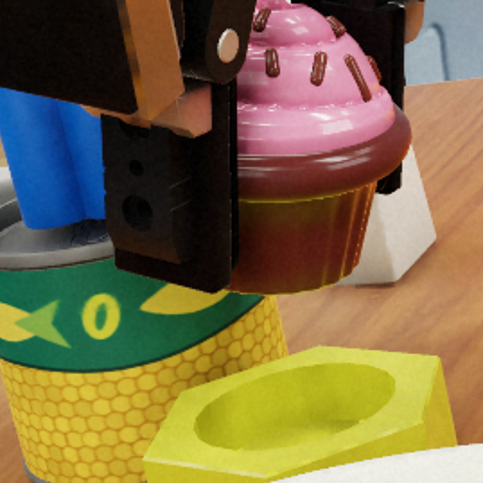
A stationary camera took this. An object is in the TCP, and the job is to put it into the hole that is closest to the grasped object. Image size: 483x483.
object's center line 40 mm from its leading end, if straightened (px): (225, 58)
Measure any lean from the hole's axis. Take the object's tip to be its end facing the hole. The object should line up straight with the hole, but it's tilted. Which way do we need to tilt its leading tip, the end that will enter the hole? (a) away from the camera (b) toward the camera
b
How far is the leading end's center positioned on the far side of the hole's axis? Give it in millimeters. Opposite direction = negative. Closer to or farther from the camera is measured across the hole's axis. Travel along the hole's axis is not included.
-1.3
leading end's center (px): (272, 262)
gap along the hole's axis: 29.8 mm
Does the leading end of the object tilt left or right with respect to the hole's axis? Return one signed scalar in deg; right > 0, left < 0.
-11
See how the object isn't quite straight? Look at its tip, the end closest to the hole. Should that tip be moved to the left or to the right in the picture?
Right
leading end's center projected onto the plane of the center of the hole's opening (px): (304, 404)
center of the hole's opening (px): (294, 404)
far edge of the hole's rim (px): (287, 369)
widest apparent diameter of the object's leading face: 176 px
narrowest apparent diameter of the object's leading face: 68 px
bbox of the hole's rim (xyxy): [193, 363, 395, 450]
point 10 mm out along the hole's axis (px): (284, 357)
